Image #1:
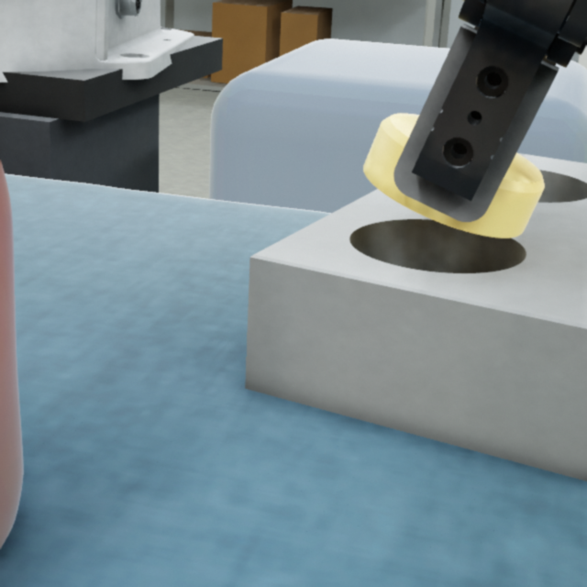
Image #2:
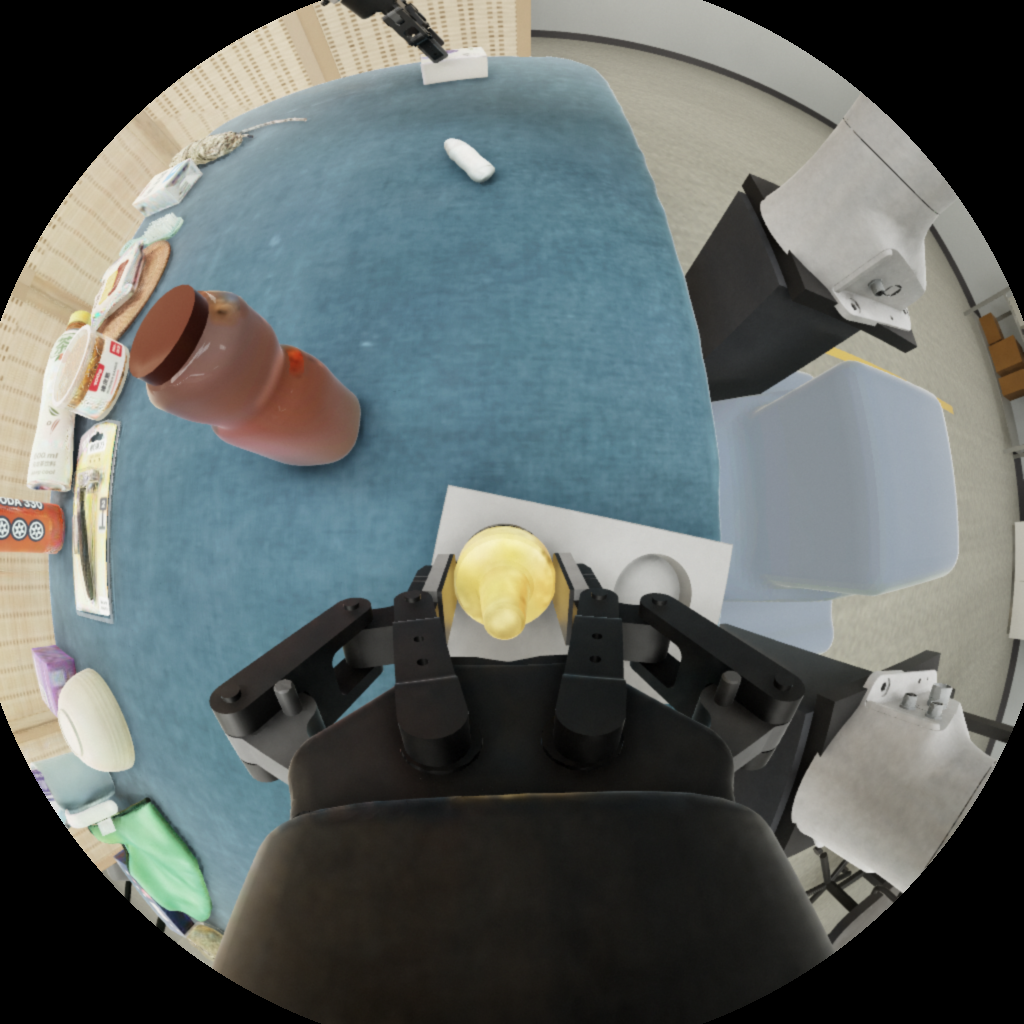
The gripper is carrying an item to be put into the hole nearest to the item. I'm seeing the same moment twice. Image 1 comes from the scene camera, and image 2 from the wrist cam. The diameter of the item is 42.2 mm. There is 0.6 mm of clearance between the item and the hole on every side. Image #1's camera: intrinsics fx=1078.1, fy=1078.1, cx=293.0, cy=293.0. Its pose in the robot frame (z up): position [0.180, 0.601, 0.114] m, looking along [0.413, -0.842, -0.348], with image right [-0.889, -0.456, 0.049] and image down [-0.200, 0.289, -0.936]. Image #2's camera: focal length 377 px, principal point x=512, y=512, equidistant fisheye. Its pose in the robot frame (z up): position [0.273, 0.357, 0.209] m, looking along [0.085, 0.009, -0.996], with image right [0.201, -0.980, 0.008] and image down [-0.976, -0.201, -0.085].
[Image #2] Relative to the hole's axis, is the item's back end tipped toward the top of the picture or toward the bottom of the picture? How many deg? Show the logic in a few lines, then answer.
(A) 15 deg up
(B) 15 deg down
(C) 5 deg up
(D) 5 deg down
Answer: Leading end at x=504, y=572
30 mm back along its center line: x=504, y=600
If it were straight, that would be at x=503, y=578
The difference has a component of 22.0 px toward the bottom of the picture
At about 2.77 px/mm, that's 22.0 / 2.77 = 7.9 mm
Its back end leans asin(7.9 / 30) = 15° that way, so its leading end points toward the top of the picture
Answer: B
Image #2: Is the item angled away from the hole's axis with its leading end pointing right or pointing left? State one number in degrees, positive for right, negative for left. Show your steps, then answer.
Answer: Leading end at x=504, y=572
30 mm back along its center line: x=504, y=600
If it were straight, that would be at x=503, y=578
The difference has a component of 1.3 px right
At about 2.81 px/mm, that's 1.3 / 2.81 = 0.5 mm
Its back end leans asin(0.5 / 30) = 1° that way, so its leading end points left
Answer: -1
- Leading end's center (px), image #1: x=442, y=199
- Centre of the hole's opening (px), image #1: x=437, y=244
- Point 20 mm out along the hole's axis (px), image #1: x=445, y=165
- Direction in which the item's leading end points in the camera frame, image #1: [-0.31, 0.87, 0.38]
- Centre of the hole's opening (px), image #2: x=503, y=570
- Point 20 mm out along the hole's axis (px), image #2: x=503, y=573
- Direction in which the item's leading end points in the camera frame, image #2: [-0.02, -0.18, 0.98]
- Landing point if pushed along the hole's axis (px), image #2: x=504, y=570
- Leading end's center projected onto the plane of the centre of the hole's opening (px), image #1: x=438, y=244
